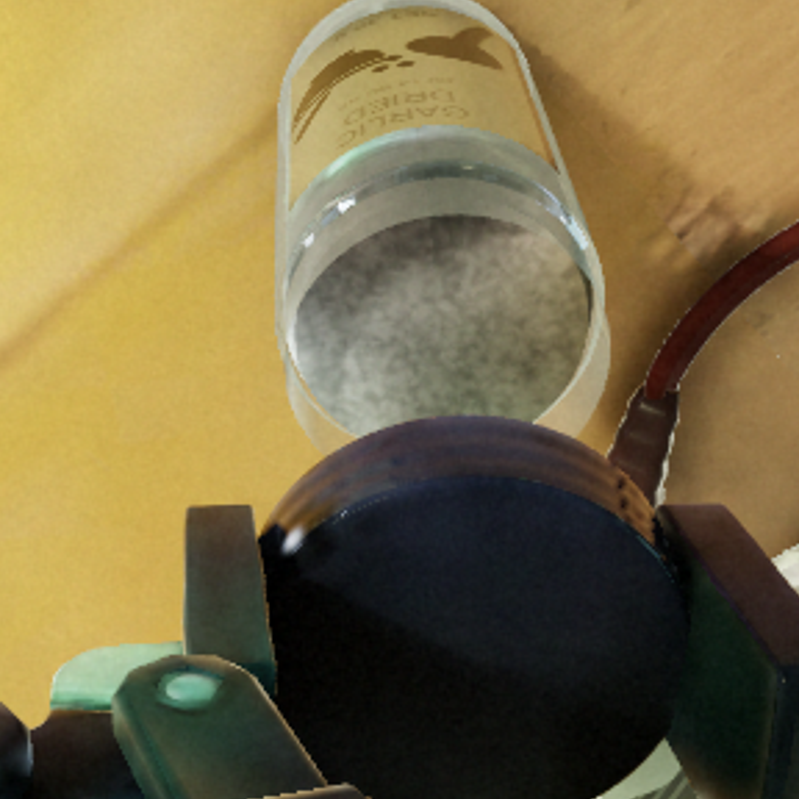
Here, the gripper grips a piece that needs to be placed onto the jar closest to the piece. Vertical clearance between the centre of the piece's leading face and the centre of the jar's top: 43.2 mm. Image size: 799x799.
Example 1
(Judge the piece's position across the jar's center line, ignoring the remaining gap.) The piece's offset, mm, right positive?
-2.7 mm
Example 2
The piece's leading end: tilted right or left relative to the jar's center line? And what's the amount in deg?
0 degrees
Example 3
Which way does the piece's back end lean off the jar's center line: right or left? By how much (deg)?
0 degrees
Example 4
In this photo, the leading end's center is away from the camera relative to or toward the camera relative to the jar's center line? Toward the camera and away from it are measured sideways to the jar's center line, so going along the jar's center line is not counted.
away
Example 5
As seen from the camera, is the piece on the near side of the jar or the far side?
far
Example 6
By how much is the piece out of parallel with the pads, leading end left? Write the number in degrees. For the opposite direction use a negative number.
-4
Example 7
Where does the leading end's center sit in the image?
[455, 596]
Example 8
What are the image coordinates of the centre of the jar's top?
[440, 332]
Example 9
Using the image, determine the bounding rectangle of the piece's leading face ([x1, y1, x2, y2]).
[246, 413, 671, 756]
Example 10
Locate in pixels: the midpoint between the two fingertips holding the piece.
[447, 585]
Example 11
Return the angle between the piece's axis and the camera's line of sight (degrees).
35 degrees
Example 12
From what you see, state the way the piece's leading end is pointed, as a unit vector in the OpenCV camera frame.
[0.08, -0.52, 0.85]
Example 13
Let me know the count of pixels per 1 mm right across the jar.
8.1
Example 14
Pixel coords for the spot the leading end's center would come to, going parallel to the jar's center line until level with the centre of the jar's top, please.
[427, 394]
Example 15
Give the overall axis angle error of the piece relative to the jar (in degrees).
2 degrees
